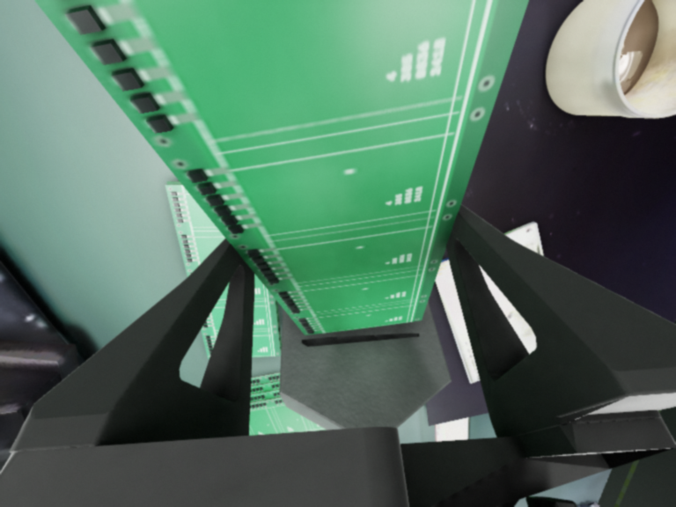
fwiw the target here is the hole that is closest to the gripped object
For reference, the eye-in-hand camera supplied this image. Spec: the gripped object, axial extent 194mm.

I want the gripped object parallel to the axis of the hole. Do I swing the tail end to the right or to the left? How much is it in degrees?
Right, 7.6°
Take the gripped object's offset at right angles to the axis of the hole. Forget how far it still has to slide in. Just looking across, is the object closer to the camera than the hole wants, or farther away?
farther away
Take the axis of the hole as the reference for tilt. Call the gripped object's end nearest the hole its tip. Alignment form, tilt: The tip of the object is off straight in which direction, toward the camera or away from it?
The tip is off straight by 8.9° away from the camera.
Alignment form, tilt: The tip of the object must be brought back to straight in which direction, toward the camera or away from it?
The tip must be brought back 8.9° toward the camera.
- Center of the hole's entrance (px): (361, 338)
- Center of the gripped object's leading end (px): (362, 327)
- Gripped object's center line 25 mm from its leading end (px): (359, 314)
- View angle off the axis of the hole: 22.7°
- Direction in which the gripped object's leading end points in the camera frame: [0.13, 0.52, 0.84]
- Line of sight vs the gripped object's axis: 17.5°
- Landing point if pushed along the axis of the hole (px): (360, 332)
